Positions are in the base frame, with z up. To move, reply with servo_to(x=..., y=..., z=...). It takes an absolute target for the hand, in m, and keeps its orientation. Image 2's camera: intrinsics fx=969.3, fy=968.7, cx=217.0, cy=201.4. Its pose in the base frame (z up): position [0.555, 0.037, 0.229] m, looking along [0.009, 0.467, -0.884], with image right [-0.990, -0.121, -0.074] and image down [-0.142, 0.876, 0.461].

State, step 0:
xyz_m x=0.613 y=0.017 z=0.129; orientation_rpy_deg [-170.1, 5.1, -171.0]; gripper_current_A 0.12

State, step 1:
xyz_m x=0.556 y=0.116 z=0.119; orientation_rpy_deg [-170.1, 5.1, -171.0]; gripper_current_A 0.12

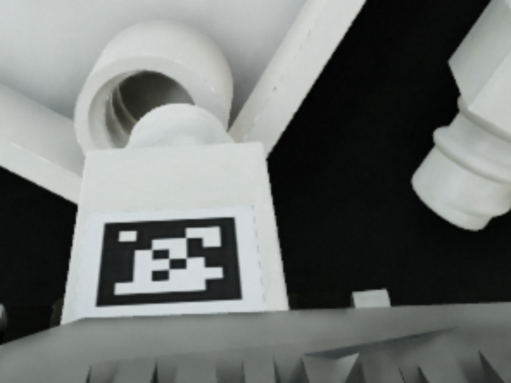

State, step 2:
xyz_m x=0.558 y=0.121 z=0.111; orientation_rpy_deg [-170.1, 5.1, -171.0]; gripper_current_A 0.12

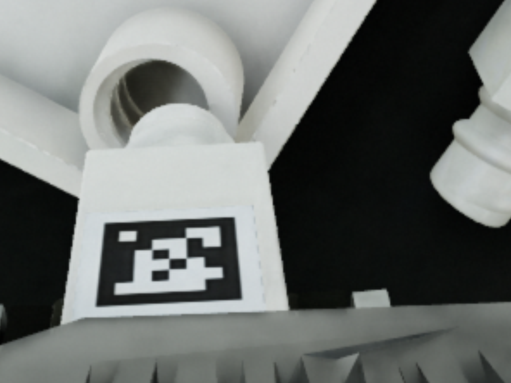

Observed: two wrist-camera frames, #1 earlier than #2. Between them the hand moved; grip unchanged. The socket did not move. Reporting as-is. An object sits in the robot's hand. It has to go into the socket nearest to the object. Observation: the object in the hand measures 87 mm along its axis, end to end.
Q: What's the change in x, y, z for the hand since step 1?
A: x=0.002 y=0.005 z=-0.008

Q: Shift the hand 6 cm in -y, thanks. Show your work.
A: Now at x=0.558 y=0.121 z=0.111
Move by x=0.000 y=-0.060 z=0.000
x: 0.558 + 0.000 = 0.558
y: 0.121 - 0.060 = 0.061
z: 0.111 + 0.000 = 0.111
Answer: servo_to(x=0.558, y=0.061, z=0.111)

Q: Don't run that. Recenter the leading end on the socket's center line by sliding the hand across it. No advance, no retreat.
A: servo_to(x=0.564, y=0.117, z=0.111)
